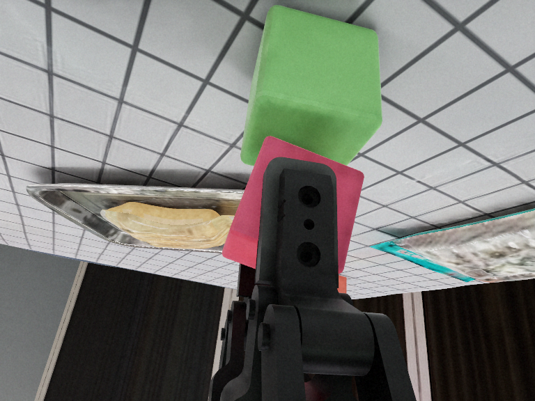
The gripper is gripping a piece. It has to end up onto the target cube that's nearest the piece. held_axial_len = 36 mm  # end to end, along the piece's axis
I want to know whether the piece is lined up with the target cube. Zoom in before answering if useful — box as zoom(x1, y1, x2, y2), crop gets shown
zoom(190, 0, 430, 240)
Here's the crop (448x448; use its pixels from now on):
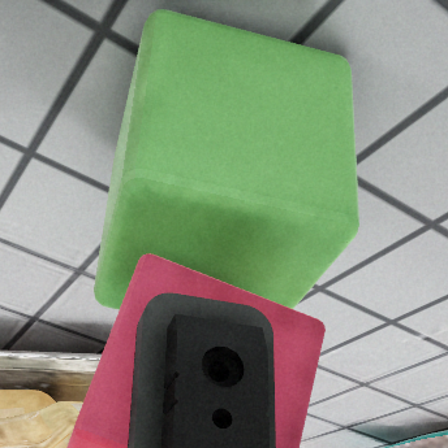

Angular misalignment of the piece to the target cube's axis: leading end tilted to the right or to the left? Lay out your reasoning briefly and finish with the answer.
Leading end at (209, 326)
10 mm back along its center line: (196, 368)
If it were straight, that would be at (206, 370)
The difference has a component of 10.5 px to the left
At about 5.1 px/mm, that's 10.5 / 5.1 = 2.1 mm
Its tail end leans asin(2.1 / 10) = 12° that way, so its leading end points to the right
Final answer: right

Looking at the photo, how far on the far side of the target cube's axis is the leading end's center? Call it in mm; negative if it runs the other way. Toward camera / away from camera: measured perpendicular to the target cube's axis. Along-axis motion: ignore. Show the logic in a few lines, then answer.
Leading end at (209, 326), target cube at (210, 276)
Gap along the axis ≈ 16.8 mm
Pushed straight on, it lands at (213, 257)
Its miss has a component of 19.1 px nearer to the camera
Scale that way ≈ 2.6 px/mm
Offset = 19.1 / 2.6 = 7.3 mm
Final answer: -7.3

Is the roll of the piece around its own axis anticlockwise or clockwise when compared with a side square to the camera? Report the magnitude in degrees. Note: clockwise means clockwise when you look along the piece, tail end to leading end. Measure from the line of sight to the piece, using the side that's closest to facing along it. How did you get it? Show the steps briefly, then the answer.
Across its leading end, its midline runs from (127, 294) to (290, 357)
Square to the camera, that would run from (125, 300) to (295, 352)
So it's rolled about 9° clockwise
Final answer: 9 degrees clockwise
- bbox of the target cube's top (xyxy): [94, 185, 359, 340]
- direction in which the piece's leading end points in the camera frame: [0.30, -0.86, 0.41]
